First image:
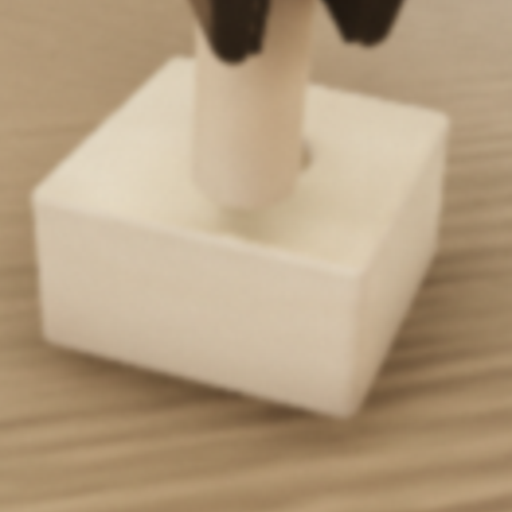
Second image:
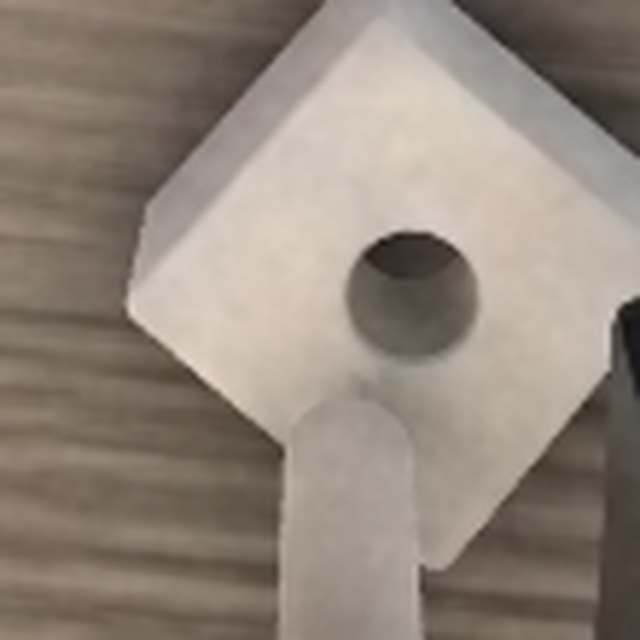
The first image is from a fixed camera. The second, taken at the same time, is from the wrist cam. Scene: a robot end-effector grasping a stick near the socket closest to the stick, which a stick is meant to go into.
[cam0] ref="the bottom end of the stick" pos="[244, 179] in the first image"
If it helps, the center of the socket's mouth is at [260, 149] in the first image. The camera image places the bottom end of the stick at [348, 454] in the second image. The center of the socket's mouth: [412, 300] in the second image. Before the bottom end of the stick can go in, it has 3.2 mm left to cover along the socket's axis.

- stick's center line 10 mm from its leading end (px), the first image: [251, 79]
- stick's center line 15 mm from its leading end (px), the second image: [349, 603]
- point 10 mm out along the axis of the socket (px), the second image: [414, 371]
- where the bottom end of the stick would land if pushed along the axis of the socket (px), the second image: [348, 429]
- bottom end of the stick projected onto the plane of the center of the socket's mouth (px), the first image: [244, 211]

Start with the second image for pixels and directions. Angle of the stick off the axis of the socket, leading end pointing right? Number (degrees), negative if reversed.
-1

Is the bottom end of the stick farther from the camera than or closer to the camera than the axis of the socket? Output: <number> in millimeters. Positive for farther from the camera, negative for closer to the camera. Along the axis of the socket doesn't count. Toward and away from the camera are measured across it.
+9.4

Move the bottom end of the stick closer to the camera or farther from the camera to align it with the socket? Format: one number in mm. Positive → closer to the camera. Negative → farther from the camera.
+9.4

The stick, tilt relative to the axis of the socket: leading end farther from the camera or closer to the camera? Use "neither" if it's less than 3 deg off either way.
closer

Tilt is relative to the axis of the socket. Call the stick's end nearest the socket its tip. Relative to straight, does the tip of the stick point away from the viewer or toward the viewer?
toward
